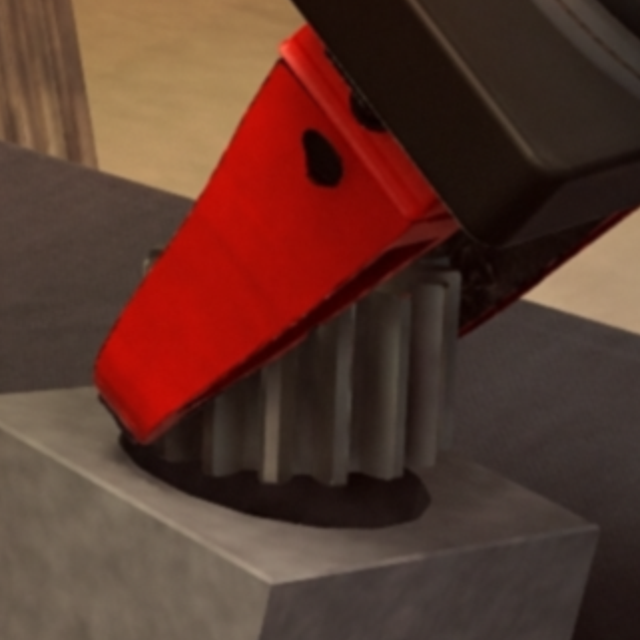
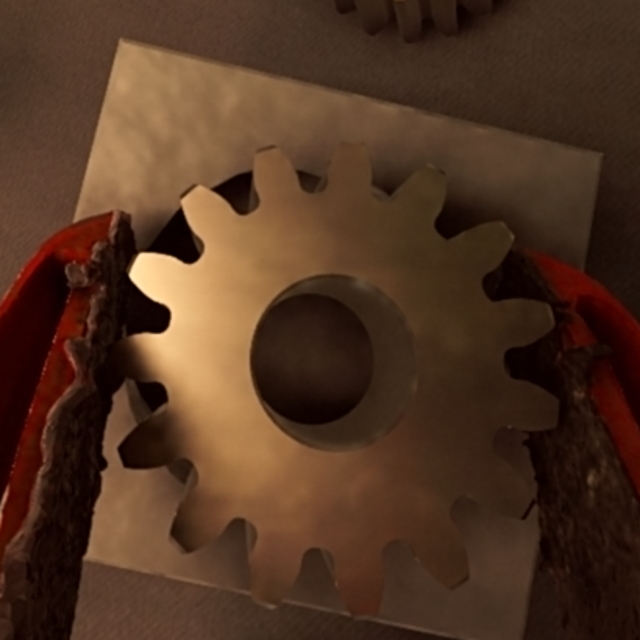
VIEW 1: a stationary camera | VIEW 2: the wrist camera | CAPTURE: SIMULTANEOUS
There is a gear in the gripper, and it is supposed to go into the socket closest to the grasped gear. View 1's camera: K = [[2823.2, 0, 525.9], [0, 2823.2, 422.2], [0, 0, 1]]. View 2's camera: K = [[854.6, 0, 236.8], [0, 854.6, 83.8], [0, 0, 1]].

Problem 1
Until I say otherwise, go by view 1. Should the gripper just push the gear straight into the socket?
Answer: Not yet. Swing the gear's tail end 10 deg right, pivoting on its leading end. Move the gear 0.2 cm left. Then guide it straight in.
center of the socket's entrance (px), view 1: (275, 466)
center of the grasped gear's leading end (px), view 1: (296, 439)
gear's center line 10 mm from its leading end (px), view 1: (299, 369)
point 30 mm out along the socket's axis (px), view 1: (323, 258)
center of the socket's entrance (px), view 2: (294, 339)
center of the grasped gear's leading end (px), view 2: (310, 357)
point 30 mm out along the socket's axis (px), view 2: (342, 393)
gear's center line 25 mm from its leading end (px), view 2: (334, 360)
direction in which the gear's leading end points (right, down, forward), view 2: [-0.01, 0.30, 0.96]
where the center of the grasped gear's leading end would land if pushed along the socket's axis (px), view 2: (305, 351)
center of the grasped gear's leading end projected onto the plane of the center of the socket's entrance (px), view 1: (289, 468)
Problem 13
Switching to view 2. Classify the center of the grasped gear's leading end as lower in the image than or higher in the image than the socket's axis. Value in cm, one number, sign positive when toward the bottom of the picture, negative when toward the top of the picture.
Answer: 0.1
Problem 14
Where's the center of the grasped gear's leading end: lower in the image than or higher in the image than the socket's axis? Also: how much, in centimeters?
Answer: lower, 0.1 cm
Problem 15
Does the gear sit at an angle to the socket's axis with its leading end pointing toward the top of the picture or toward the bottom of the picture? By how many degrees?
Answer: down, 10 deg
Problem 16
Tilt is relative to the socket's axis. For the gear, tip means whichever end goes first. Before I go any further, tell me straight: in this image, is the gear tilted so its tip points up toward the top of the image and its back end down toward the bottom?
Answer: No
